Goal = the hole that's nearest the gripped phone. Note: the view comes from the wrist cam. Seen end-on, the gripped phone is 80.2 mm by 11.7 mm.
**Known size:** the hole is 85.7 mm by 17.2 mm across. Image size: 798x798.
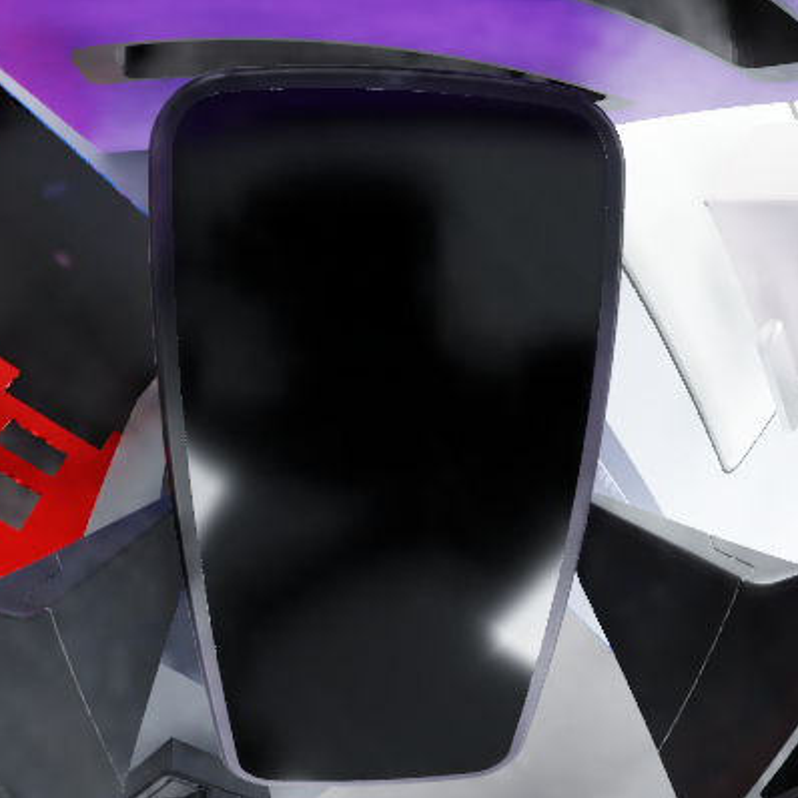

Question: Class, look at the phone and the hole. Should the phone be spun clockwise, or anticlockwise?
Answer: clockwise
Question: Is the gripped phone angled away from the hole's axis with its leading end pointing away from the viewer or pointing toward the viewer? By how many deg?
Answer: 0°
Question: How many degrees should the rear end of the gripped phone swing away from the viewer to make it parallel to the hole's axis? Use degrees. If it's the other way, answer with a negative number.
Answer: 0
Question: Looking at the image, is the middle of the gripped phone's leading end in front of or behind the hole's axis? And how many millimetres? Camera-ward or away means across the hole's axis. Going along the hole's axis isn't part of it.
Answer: In front, 1.1 mm
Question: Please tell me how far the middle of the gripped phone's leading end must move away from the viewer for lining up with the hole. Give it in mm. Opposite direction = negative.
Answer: 1.1
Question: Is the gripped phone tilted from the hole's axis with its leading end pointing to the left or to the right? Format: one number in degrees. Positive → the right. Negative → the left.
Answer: 0
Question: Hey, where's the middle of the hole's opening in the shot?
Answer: [380, 65]
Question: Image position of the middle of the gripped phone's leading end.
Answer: [396, 73]
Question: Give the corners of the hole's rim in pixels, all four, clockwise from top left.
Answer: [109, 47], [614, 97], [561, 111], [125, 80]
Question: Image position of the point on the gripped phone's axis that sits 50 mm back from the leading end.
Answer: [391, 362]
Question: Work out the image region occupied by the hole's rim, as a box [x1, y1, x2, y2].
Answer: [109, 47, 614, 111]
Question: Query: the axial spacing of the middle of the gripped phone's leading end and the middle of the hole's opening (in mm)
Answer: 1.7 mm
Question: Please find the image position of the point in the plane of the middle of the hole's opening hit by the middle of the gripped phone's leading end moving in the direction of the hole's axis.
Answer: [396, 64]
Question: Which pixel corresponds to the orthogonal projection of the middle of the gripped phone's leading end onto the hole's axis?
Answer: [380, 74]
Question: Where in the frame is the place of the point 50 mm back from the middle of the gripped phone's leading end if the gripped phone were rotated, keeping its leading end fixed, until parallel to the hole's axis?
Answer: [392, 362]
